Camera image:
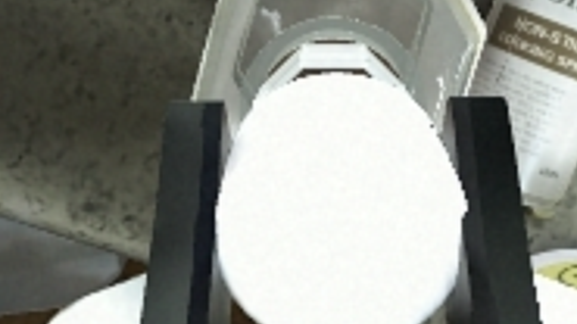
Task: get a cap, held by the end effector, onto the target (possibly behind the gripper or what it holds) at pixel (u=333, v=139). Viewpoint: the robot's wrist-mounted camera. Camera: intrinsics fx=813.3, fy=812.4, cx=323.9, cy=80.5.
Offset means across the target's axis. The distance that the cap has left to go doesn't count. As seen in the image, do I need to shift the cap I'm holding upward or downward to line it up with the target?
upward
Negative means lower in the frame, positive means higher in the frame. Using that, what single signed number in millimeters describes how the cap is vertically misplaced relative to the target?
-4.0 mm
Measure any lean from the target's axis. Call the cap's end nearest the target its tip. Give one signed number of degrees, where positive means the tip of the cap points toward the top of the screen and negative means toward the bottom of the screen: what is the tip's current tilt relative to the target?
3.7
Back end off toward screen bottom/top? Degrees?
Toward screen bottom, 3.7°
